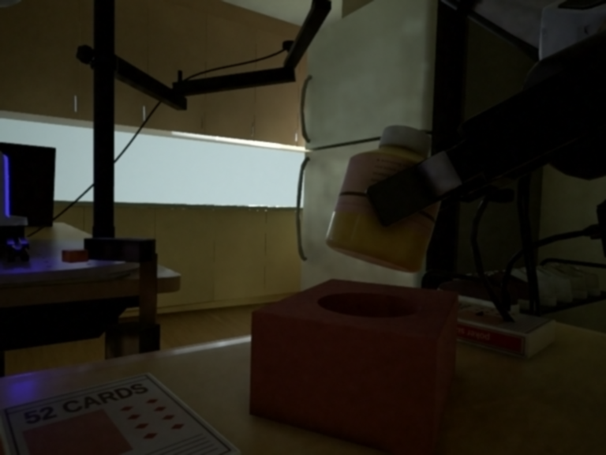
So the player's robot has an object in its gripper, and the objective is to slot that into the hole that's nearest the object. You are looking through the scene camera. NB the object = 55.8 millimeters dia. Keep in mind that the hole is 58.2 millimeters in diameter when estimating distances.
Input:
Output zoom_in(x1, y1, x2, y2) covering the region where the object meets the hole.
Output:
zoom_in(190, 90, 500, 400)
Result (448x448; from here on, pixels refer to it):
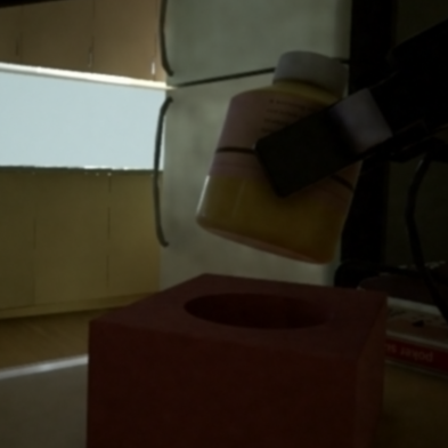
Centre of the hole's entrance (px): [257, 309]
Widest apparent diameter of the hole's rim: 150 px
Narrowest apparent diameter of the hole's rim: 34 px
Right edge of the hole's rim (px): [334, 314]
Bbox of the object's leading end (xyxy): [195, 225, 328, 267]
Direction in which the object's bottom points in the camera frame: [-0.30, 0.95, -0.10]
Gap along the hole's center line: 25.2 mm
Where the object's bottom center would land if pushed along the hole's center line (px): [258, 311]
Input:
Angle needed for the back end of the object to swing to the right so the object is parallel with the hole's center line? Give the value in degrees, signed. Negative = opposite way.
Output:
-14
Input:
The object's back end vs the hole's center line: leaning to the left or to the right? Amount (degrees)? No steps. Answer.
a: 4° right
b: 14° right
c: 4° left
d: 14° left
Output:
b
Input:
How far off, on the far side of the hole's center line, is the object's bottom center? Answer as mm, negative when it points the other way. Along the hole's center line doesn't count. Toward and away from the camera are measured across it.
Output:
-4.2
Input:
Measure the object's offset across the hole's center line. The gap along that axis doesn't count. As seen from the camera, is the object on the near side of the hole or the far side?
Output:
near
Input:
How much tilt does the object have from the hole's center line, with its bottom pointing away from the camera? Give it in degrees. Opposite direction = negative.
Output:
-11
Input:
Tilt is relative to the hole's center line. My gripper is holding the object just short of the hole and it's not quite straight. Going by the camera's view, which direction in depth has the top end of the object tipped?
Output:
Away from the camera
